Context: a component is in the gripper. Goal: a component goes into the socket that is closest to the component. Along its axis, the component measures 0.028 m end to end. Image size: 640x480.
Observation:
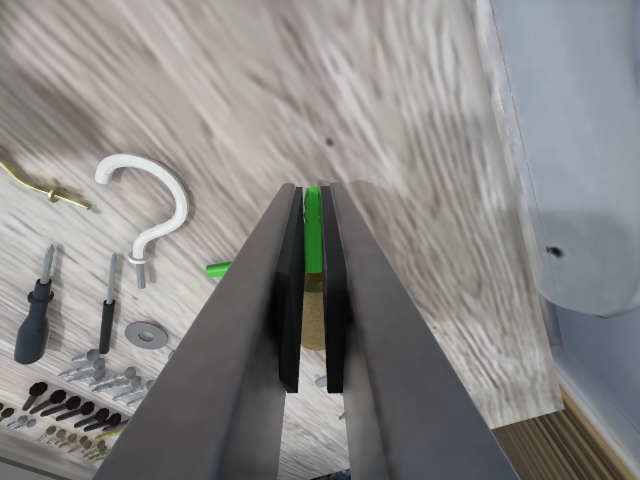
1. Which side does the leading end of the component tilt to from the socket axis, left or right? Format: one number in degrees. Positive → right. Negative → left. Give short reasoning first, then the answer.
Leading end at (314, 270)
20 mm back along its center line: (313, 212)
If it were straight, that would be at (312, 218)
The difference has a component of 0.7 px right
At about 3.15 px/mm, that's 0.7 / 3.15 = 0.2 mm
Its back end leans asin(0.2 / 20) = 1° that way, so its leading end points left
Final answer: -1
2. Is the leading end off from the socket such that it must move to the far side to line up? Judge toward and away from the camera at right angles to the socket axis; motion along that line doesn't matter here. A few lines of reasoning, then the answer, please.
Leading end at (314, 270), socket at (315, 276)
Gap along the axis ≈ 6.0 mm
Pushed straight in, it lands at (315, 283)
Its miss has a component of 7.6 px to the near side
Scale that way ≈ 1.8 px/mm
Offset = 7.6 / 1.8 = 4.2 mm
Final answer: yes
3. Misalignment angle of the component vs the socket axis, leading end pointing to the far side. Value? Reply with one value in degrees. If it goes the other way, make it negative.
-23
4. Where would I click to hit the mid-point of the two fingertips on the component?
(313, 226)
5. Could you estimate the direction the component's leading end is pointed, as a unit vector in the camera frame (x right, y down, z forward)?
[0.02, 0.99, 0.16]
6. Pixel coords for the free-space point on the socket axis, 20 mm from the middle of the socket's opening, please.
(313, 228)
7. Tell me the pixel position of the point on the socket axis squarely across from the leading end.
(314, 263)
